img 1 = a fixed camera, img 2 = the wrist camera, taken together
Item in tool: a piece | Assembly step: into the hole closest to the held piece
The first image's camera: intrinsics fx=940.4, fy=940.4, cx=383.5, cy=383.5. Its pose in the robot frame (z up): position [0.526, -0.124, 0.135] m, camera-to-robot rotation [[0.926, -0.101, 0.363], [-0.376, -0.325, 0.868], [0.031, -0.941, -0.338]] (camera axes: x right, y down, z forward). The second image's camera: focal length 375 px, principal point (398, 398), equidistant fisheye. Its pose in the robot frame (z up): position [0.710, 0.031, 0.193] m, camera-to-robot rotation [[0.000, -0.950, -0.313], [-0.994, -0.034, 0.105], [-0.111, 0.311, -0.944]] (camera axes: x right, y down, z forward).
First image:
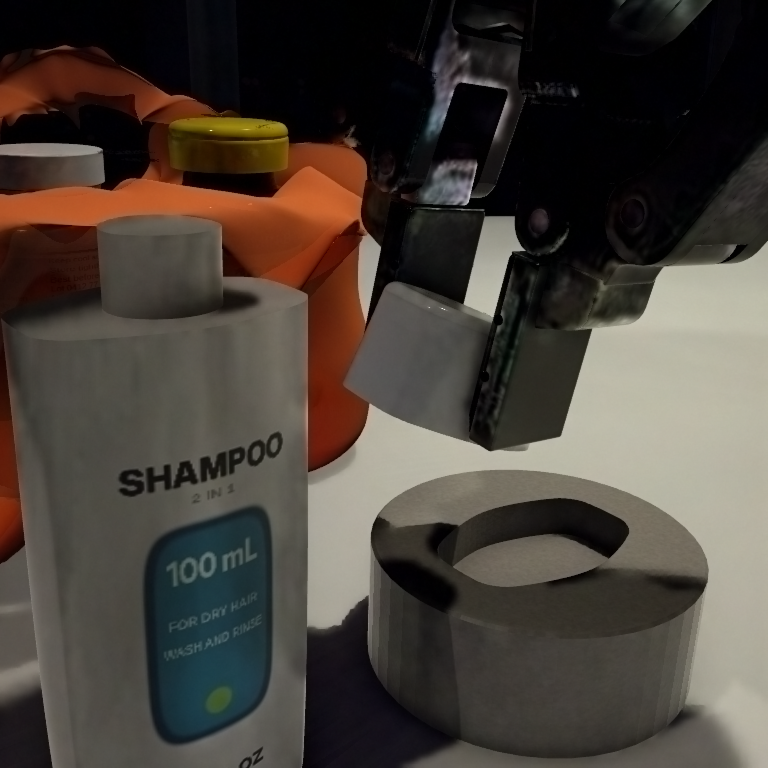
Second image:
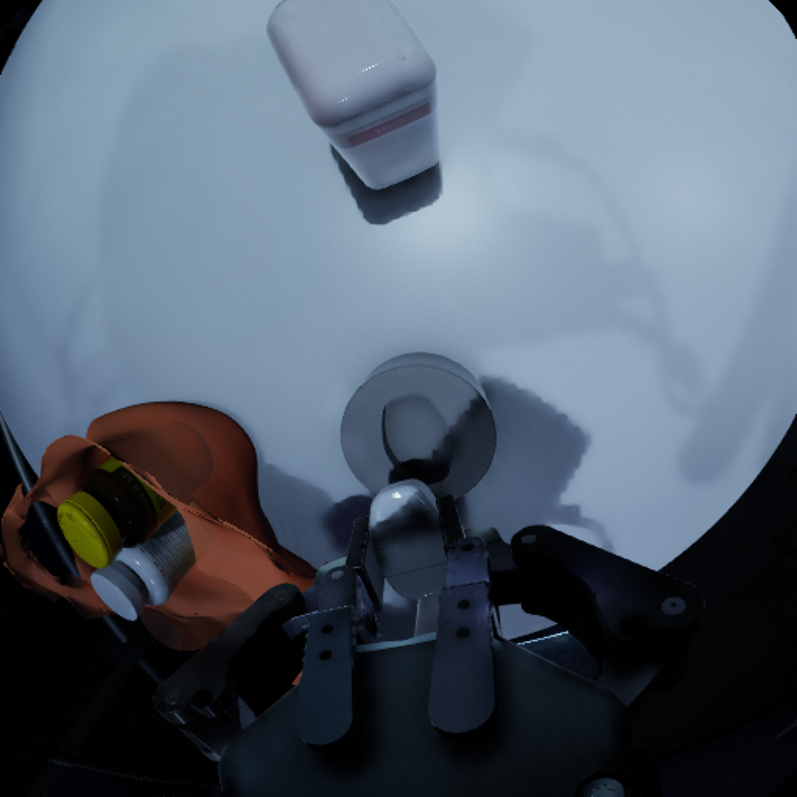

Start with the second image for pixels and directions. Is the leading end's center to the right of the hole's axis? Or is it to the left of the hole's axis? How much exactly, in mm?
3.9 mm right
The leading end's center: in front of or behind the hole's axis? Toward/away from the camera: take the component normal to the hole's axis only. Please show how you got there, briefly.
The second image: leading end at (413, 531), hole at (417, 442)
The first image: leading end at (439, 417), hole at (535, 538)
Let g be the gap along the axis, d the offset away from the second image's camera, and s the offset to the right in the second image
s ≈ 3.9 mm
In the second image it looks 38.8 mm out along the axis: 0.42 g + 0.91 d - 0.02 s = 38.8
In the first image it looks 22.2 mm out along the axis: 0.88 g - 0.22 d - 0.42 s = 22.2
Solving: g = 33.9 mm, d = 27.1 mm
So: behind
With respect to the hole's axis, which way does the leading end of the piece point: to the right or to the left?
right
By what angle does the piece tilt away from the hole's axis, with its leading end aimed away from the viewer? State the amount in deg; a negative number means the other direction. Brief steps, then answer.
Leading end at (413, 531)
20 mm back along its center line: (409, 544)
If it were straight, that would be at (409, 562)
The difference has a component of 15.1 px toward the viewer
At about 1.87 px/mm, that's 15.1 / 1.87 = 8.1 mm
Its tail end leans asin(8.1 / 20) = 24° that way, so its leading end points away from the viewer
So: 24
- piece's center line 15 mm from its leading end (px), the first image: (469, 351)
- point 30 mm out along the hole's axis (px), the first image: (547, 417)
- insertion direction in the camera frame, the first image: [-0.03, 0.94, 0.34]
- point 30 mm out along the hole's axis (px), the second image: (412, 473)
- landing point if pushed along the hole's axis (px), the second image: (418, 490)
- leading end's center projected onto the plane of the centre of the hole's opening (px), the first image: (431, 561)
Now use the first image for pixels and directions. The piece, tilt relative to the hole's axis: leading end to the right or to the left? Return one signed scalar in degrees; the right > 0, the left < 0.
-20
